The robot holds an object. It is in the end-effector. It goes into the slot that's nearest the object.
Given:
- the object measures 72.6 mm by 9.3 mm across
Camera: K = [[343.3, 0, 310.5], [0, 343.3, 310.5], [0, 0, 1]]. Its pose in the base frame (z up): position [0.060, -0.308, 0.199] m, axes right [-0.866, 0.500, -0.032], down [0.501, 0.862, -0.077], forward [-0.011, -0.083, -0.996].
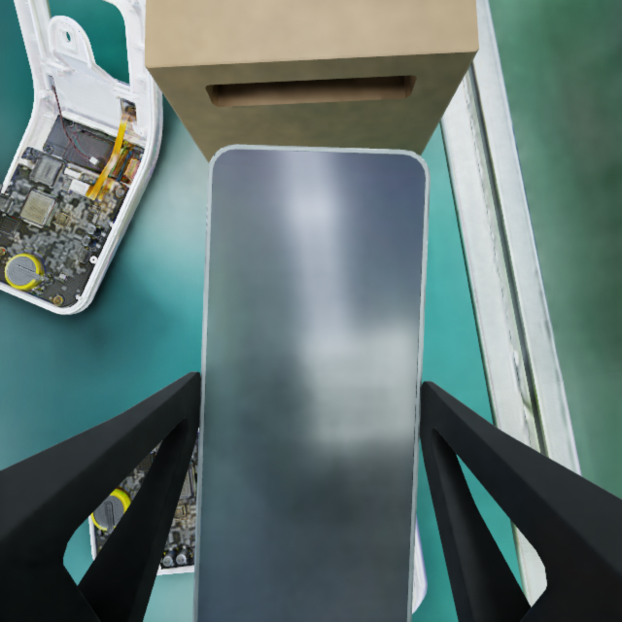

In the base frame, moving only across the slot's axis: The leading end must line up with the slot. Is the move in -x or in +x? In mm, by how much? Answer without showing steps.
+x, 2 mm
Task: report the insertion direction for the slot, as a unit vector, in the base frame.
[-0.48, -0.88, 0.00]
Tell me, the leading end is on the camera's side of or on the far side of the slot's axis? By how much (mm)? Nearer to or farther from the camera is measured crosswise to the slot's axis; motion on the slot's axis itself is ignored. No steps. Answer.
Camera's side, 8 mm
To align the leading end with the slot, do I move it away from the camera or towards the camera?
Away
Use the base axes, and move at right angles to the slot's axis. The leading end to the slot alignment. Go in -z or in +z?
-z
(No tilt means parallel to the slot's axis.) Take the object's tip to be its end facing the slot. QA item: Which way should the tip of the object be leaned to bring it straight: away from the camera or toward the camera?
The tip should be leaned 5.2° away from the camera.
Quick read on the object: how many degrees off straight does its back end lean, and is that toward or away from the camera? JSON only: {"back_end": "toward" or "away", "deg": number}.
{"back_end": "away", "deg": 5.2}
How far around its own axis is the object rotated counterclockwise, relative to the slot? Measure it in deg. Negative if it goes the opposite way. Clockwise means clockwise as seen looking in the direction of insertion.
-1.1
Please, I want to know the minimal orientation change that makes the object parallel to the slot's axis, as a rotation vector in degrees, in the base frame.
[5, -2, 4]
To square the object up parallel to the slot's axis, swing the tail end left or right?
Right
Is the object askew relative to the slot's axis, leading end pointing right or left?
Right
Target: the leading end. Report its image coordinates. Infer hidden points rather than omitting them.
[319, 152]
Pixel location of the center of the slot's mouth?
[310, 91]
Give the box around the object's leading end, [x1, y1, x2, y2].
[220, 142, 419, 160]
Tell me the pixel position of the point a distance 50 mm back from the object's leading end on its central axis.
[313, 300]
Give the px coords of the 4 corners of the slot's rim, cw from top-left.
[203, 85], [418, 74], [409, 98], [214, 107]
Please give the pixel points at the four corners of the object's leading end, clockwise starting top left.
[220, 142], [419, 149], [411, 160], [227, 154]
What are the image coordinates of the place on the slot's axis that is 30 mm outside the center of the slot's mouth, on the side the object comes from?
[312, 170]
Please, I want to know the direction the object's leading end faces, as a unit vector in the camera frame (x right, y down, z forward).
[0.04, -1.00, -0.01]
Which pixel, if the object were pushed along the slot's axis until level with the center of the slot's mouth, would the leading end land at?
[317, 74]
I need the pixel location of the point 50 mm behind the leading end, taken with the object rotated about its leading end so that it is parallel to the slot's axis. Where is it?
[323, 299]
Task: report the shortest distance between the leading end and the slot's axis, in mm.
9 mm
